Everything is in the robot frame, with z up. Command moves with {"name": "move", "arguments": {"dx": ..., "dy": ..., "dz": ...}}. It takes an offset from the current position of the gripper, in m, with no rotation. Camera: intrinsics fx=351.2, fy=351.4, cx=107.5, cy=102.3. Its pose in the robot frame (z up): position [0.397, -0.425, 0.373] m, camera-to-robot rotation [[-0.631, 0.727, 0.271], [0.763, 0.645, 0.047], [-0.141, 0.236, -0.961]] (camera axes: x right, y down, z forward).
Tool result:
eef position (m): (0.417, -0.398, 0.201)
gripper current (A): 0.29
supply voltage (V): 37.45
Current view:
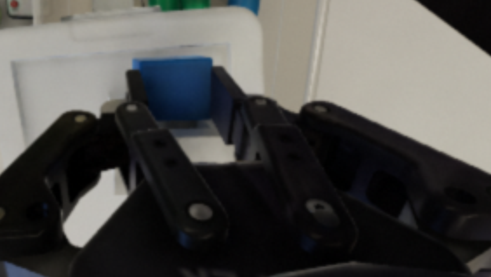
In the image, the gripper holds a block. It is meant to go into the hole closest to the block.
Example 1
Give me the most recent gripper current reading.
0.29 A
